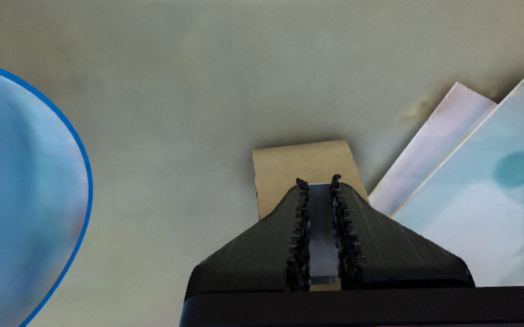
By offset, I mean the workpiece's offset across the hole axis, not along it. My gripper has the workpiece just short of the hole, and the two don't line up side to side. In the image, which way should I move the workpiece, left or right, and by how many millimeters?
Left, 5.4 mm
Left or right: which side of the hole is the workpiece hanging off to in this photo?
right
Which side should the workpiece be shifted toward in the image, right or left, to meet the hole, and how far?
Left, 5.4 mm
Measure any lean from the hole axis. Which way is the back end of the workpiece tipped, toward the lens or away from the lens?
Away from the lens
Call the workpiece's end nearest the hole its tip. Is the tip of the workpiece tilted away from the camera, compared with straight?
No
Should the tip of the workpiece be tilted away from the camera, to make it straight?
Yes
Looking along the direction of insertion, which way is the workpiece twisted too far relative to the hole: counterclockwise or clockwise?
clockwise
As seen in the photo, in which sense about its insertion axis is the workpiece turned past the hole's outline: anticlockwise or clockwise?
clockwise
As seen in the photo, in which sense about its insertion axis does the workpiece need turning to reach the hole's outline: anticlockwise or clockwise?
anticlockwise
